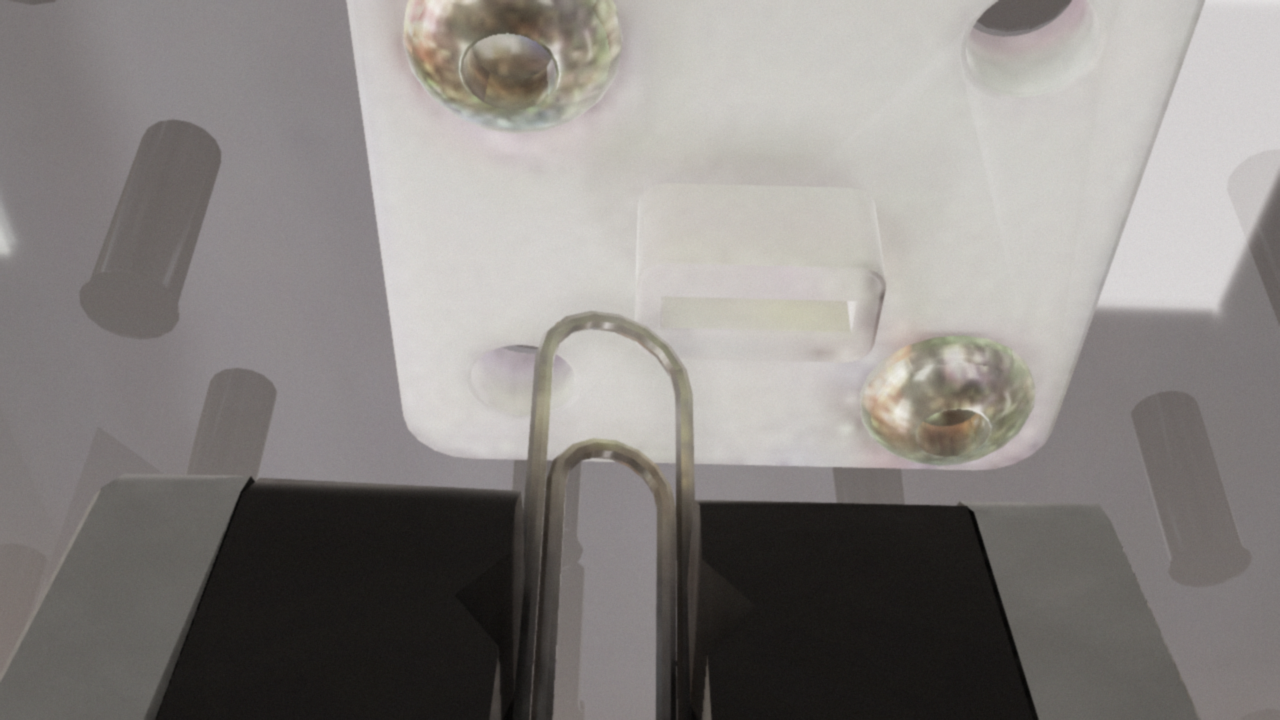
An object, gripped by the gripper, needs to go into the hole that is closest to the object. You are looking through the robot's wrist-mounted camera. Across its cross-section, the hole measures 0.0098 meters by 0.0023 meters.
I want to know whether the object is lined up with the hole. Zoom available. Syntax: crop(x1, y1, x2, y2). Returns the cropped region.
crop(220, 0, 920, 700)
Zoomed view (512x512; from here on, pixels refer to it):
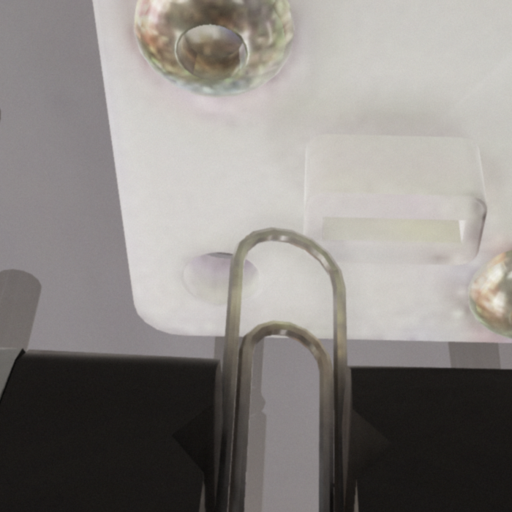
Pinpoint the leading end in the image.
(290, 231)
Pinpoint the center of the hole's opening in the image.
(393, 231)
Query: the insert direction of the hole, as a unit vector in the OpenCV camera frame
[0.01, -0.74, 0.67]
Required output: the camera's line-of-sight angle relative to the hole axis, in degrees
46
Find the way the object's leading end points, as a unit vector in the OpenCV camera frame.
[0.01, -0.74, 0.67]
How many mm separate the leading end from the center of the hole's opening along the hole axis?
4 mm
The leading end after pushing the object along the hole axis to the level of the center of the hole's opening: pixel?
(291, 191)
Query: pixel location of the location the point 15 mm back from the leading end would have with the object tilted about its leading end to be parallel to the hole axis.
(285, 426)
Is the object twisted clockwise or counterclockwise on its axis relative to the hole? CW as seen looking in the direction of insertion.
Clockwise
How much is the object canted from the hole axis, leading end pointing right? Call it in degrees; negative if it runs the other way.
0
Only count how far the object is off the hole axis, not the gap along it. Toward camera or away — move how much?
4 mm away from the camera.
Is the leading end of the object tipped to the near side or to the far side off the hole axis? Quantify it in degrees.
0°
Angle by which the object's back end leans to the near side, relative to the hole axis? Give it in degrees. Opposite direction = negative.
0
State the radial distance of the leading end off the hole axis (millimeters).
8
